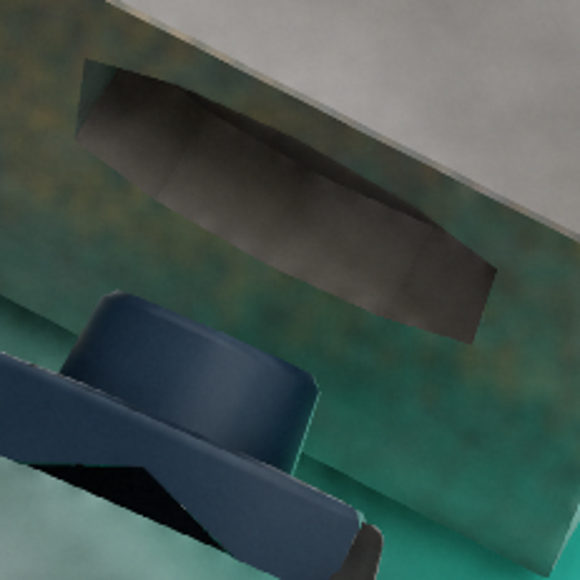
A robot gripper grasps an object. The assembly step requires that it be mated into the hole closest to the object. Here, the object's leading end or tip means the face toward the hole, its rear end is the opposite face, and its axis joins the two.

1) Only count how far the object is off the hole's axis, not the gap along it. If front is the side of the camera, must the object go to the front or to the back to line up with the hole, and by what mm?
To the front, 2.2 mm.
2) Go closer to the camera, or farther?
Closer.
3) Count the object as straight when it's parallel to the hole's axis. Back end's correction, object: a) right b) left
b
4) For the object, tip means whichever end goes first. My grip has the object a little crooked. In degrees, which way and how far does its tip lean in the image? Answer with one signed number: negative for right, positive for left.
6.7°
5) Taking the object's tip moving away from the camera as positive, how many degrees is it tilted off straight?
-21.2°
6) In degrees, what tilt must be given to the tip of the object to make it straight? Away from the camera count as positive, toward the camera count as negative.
+21.2°
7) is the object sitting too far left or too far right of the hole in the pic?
too far right
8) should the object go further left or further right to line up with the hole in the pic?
further left
